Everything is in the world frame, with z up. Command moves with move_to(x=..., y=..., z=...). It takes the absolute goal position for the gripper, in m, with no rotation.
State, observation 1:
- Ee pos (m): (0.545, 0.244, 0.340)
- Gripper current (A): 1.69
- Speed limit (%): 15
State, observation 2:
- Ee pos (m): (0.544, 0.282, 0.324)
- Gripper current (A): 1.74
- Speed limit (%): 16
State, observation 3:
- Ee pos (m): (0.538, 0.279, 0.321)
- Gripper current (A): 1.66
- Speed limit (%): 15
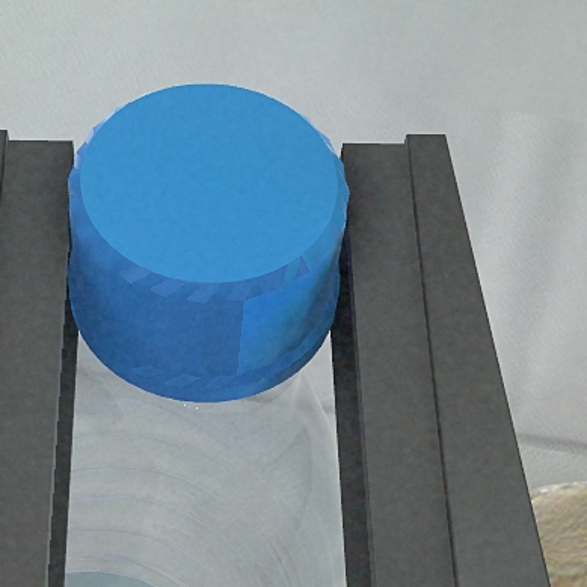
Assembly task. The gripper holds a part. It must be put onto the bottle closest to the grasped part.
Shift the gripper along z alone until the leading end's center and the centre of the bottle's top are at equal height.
move_to(x=0.538, y=0.279, z=0.317)

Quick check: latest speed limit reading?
15%

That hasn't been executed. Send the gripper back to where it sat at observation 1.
move_to(x=0.545, y=0.244, z=0.340)

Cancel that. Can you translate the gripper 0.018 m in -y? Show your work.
Now at (0.538, 0.279, 0.321)
Move by (0.000, -0.018, 0.000)
x: 0.538 + 0.000 = 0.538
y: 0.279 - 0.018 = 0.261
z: 0.321 + 0.000 = 0.321
=> move_to(x=0.538, y=0.261, z=0.321)
